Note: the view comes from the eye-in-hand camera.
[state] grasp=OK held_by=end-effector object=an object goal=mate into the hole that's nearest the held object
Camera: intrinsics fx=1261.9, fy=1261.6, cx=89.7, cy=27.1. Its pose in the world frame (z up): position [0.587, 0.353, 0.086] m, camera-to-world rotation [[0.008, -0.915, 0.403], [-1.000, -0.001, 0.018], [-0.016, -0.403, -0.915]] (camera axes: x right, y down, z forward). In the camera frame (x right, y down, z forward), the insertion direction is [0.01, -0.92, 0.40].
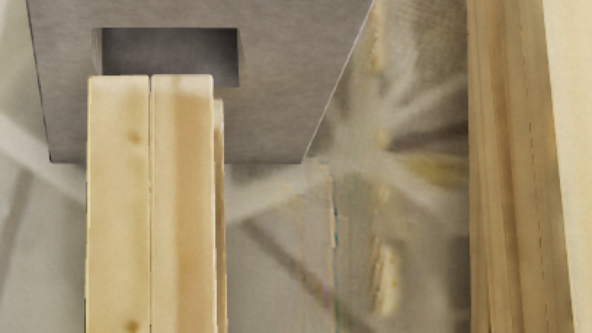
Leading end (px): [157, 96]
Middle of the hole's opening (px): [168, 59]
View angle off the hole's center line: 68°
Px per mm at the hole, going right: 5.3
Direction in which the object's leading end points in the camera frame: [0.01, -0.92, 0.39]
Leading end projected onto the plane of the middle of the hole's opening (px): [157, 83]
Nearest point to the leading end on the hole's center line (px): [169, 72]
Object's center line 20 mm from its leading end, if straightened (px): [158, 194]
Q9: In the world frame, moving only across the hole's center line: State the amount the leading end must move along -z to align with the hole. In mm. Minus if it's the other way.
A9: -12.8
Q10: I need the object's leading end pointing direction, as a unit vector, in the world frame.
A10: [1.00, -0.01, 0.02]
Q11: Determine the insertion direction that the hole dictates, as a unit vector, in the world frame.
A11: [1.00, 0.00, 0.00]
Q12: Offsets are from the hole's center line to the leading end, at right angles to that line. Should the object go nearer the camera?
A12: Yes
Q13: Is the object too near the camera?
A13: No
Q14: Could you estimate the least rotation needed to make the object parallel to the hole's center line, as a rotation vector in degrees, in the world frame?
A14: [0, 1, 0]
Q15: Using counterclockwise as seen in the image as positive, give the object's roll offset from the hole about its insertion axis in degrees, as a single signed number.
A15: 3
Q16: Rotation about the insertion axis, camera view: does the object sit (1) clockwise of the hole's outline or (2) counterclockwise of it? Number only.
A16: 2
